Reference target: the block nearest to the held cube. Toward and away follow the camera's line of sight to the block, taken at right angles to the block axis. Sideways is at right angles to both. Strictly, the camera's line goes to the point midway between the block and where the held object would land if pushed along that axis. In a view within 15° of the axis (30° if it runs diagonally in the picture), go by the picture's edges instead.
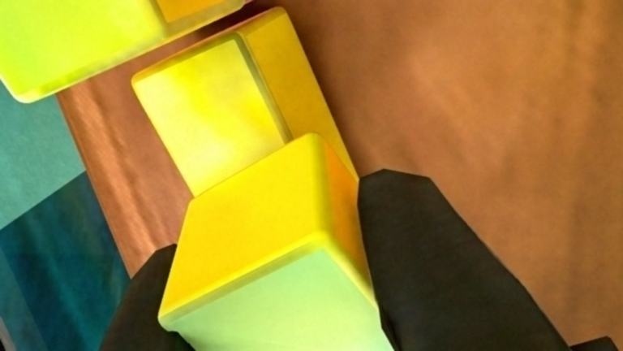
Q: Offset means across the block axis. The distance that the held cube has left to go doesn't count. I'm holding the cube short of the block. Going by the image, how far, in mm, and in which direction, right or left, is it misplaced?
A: 11.2 mm, right
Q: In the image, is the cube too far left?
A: No
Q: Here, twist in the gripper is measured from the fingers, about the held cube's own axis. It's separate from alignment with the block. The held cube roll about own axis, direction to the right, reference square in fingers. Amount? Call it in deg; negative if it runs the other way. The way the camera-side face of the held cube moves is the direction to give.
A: -8
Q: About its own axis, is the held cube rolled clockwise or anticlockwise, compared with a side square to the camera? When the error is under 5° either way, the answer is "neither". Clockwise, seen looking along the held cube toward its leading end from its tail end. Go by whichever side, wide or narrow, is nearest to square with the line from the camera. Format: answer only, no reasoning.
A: Anticlockwise
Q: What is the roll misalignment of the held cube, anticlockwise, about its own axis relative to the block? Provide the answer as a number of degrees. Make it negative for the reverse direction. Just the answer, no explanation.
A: 7
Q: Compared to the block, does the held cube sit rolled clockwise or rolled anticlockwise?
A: Anticlockwise
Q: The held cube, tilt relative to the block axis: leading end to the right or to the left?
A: Left
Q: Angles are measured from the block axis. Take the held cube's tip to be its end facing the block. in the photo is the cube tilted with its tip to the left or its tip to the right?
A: left
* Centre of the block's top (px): (246, 187)
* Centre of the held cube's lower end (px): (293, 216)
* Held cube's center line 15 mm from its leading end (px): (293, 271)
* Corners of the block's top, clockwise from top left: (123, 79), (237, 26), (359, 286), (253, 305)
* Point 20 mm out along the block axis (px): (205, 239)
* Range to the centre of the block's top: 10.7 cm
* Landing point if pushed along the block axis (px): (304, 195)
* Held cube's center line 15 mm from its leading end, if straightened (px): (267, 262)
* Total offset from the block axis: 13.0 mm
